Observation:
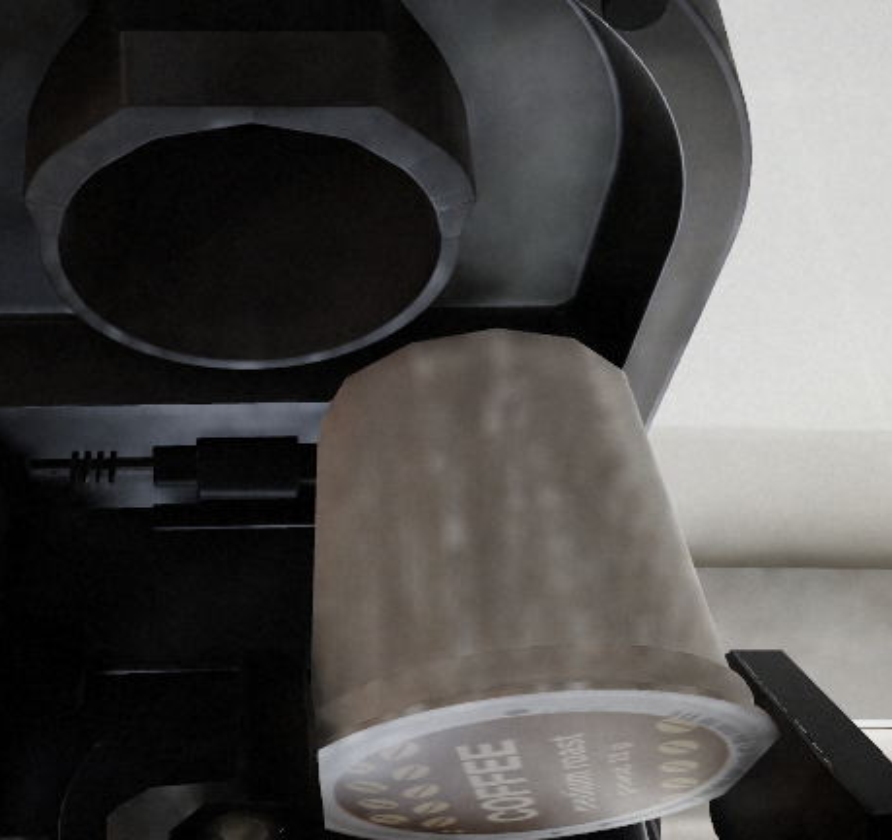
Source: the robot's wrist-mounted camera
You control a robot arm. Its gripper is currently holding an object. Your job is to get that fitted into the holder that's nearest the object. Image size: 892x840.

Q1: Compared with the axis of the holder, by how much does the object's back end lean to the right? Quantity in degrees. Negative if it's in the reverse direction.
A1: 1

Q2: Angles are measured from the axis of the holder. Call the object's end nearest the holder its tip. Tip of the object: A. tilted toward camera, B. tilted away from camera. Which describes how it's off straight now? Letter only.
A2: A

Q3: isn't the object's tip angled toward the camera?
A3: yes

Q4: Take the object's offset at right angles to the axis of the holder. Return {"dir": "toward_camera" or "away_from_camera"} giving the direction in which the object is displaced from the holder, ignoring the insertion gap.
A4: {"dir": "away_from_camera"}

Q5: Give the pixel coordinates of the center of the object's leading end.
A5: (473, 411)

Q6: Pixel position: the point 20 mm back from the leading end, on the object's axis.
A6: (497, 565)

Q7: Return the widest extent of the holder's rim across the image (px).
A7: 378

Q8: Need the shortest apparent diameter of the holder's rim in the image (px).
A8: 235

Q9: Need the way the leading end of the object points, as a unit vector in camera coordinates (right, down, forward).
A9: [-0.07, -0.86, 0.50]

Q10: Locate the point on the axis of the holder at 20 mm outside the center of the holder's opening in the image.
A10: (255, 390)

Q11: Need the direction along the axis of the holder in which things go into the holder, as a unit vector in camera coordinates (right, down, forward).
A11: [-0.04, -0.85, 0.53]

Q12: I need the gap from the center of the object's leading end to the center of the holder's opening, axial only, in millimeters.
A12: 20

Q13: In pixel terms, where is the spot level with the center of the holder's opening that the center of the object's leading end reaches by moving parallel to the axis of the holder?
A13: (455, 279)

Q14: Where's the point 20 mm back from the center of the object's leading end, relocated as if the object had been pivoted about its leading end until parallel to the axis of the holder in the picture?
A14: (493, 563)
